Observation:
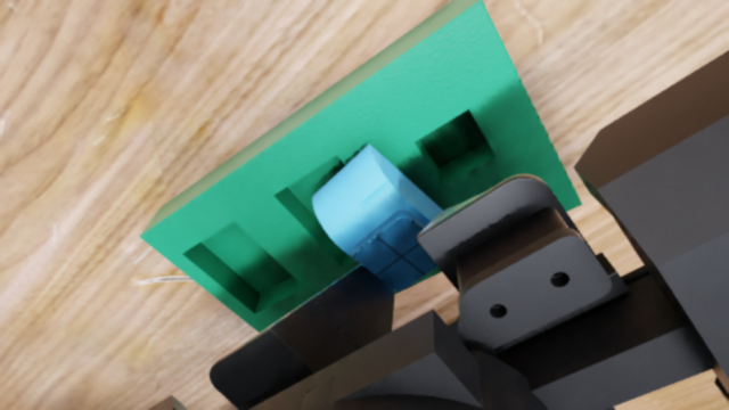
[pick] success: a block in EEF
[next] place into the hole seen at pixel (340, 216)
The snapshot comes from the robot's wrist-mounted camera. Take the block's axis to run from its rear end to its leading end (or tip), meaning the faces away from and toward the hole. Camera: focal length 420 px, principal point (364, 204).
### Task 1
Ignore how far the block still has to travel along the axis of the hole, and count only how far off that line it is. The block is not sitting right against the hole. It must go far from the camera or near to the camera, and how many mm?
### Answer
Far from the camera, by 12.9 mm.

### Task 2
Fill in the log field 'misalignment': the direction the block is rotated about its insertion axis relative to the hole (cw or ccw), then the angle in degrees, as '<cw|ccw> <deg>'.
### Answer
ccw 11

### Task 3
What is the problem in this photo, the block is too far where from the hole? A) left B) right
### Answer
B

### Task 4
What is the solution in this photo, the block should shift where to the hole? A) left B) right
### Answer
A

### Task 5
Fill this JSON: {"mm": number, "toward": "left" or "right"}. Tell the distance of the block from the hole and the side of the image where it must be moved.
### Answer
{"mm": 18.1, "toward": "left"}

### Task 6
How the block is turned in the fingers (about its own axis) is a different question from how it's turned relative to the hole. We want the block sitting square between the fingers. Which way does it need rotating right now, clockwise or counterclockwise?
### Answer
It needs rotating clockwise, by 6°.

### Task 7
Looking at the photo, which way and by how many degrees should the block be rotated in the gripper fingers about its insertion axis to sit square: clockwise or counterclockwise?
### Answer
clockwise, 6°
